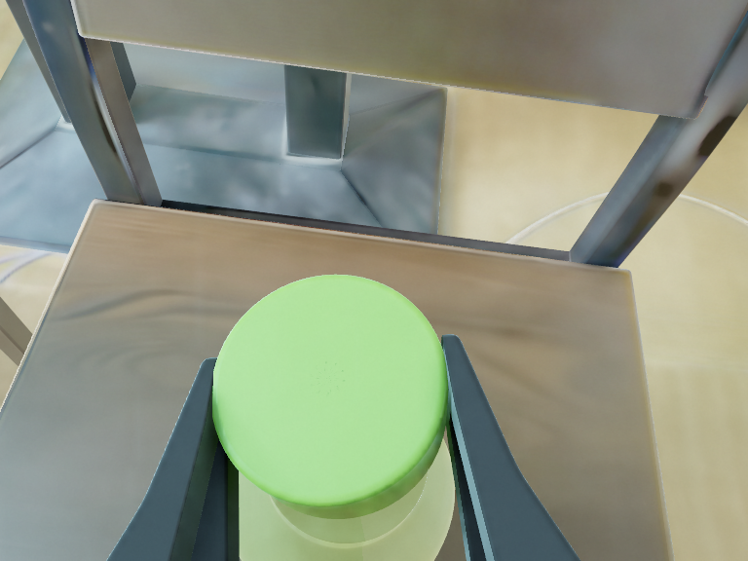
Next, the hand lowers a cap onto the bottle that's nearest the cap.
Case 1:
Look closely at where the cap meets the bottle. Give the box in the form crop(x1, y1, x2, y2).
crop(120, 131, 550, 561)
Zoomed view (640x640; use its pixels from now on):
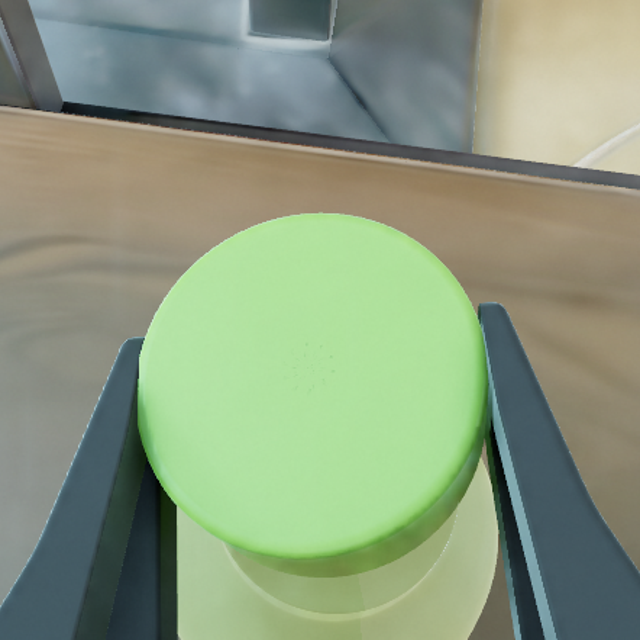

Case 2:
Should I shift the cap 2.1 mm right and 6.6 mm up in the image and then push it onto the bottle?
Not yet. That move goes the wrong way. Tilt the cap's rear end 10 deg right, pivoting on its bottom. Shift the cap 2.1 mm right and 6.6 mm down in the image. Then slide it straight on.
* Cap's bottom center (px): (329, 413)
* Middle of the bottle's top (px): (337, 479)
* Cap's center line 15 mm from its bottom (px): (315, 383)
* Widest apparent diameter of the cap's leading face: 315 px
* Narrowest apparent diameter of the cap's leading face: 300 px
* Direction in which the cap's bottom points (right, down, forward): [0.08, 0.45, 0.89]

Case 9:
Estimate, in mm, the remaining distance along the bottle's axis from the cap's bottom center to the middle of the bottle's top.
Hard to tell when looking along the axis: about 0 to 17 mm. A look from the side would settle it.
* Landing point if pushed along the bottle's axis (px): (325, 439)
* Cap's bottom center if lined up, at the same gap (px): (342, 455)
